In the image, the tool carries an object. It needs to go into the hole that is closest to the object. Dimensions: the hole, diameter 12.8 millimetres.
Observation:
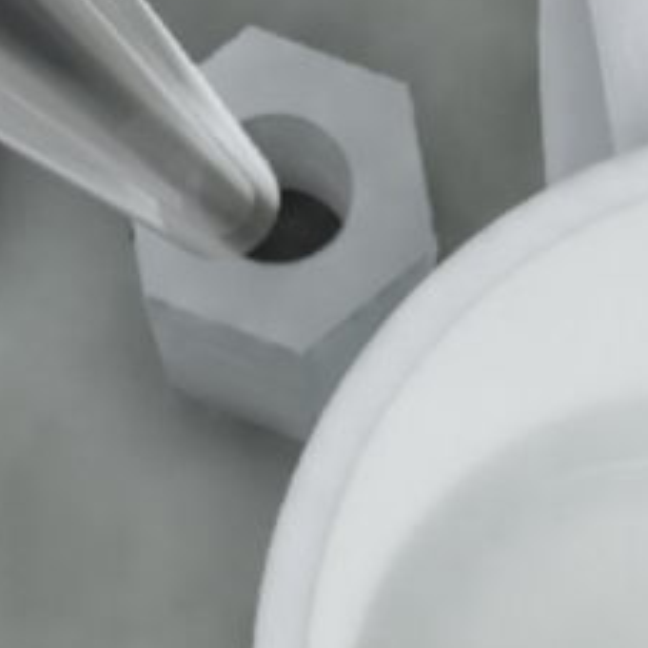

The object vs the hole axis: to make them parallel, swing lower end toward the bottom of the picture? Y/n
Yes
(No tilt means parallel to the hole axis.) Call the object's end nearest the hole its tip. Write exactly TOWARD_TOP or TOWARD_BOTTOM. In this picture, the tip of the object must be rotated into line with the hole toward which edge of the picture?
TOWARD_BOTTOM
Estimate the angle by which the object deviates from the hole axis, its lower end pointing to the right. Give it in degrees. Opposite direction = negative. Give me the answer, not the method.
2
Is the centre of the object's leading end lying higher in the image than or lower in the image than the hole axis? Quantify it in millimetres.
1.2 mm lower
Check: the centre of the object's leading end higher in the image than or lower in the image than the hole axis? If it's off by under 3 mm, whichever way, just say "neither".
neither
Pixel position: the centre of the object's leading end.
(218, 199)
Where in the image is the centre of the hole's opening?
(276, 188)
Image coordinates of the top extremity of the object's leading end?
(217, 137)
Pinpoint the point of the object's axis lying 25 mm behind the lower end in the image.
(189, 173)
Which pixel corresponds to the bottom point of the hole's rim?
(275, 264)
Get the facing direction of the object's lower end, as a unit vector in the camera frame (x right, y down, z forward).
[0.02, -0.03, 1.00]
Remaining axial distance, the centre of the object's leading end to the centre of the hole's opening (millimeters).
Hard to tell from nearly end-on: roughly 0 to 19 mm. A look from the side would help.
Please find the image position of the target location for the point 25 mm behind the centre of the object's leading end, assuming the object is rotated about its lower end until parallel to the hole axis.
(203, 116)
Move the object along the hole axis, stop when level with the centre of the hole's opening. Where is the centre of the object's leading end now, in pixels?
(218, 202)
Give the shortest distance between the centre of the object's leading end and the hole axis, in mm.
4.9
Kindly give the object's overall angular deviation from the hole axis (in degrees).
10
